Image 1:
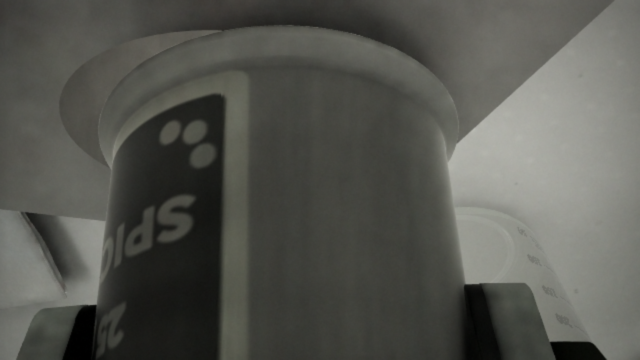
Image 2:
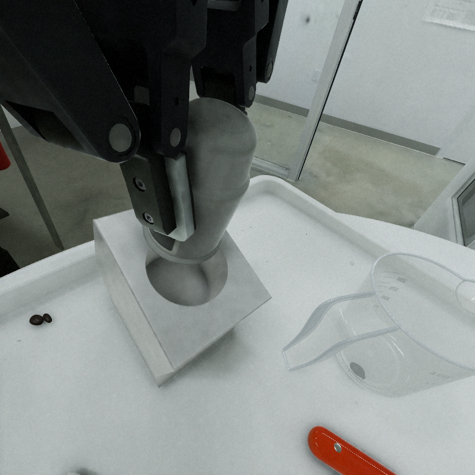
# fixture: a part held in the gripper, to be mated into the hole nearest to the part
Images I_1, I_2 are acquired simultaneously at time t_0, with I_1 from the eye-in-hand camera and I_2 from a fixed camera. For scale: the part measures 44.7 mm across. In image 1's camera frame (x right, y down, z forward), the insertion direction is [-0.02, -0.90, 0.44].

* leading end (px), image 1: [280, 134]
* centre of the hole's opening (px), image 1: [226, 129]
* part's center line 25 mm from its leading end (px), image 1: [284, 321]
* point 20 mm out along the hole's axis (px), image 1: [221, 253]
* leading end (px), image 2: [183, 231]
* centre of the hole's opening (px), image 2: [189, 264]
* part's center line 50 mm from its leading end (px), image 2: [207, 164]
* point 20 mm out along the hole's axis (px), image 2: [199, 249]
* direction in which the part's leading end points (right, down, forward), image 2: [-0.36, 0.55, 0.76]
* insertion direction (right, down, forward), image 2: [-0.41, 0.48, 0.77]
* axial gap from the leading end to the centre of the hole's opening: 9.3 mm
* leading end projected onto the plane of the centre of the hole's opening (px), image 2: [180, 239]
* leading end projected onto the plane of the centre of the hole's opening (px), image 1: [281, 74]

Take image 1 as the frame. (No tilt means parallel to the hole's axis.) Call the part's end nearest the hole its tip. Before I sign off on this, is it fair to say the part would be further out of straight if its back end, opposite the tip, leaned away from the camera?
No

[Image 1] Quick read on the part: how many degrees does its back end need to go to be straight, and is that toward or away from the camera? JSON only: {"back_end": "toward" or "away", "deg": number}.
{"back_end": "away", "deg": 5}

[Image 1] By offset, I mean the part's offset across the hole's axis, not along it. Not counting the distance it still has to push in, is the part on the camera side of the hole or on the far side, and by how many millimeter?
On the camera side, 15.2 mm.

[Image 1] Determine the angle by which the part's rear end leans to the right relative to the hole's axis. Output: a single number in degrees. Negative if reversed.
1

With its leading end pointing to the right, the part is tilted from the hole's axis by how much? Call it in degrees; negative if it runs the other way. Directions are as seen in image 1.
-1

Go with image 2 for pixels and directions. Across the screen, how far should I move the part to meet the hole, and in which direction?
11.9 mm to the right

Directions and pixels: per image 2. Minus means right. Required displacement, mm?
-11.9 mm
